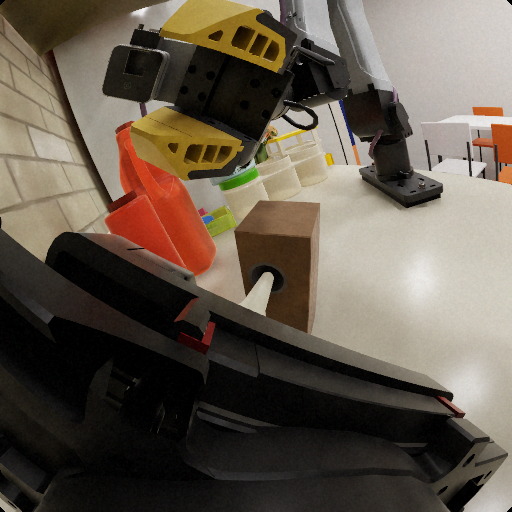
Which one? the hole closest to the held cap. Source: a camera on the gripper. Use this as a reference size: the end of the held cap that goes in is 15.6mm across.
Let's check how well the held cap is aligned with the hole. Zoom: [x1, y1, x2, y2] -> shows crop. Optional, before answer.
[220, 230, 320, 330]
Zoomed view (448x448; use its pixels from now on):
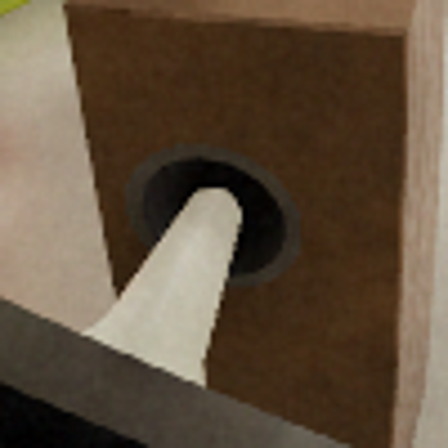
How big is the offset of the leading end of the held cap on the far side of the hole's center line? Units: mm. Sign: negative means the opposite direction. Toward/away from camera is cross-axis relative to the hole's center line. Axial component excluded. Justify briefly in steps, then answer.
Leading end at [222, 196], hole at [212, 219]
Gap along the axis ≈ 0.7 mm
Pushed straight in, it lands at [223, 192]
Its miss has a component of 29.1 px closer to the camera
Scale that way ≈ 5.95 px/mm
Offset = 29.1 / 5.95 = 4.9 mm
Answer: -4.9
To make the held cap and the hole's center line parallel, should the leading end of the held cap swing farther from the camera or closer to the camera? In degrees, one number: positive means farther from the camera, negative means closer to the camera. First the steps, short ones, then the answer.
If it were straight, the held cap would be seen about 42° from end-on
It's seen about 55° from end-on
Its rear end leans 55 - 42 = 13° farther from the camera, so its leading end points closer to the camera
Answer: 13
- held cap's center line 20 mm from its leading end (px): [160, 329]
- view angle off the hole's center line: 43 degrees
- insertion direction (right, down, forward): [0.32, -0.56, 0.77]
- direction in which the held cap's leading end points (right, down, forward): [0.38, -0.70, 0.60]
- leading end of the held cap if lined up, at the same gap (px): [210, 223]
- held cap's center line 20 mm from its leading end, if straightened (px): [170, 308]
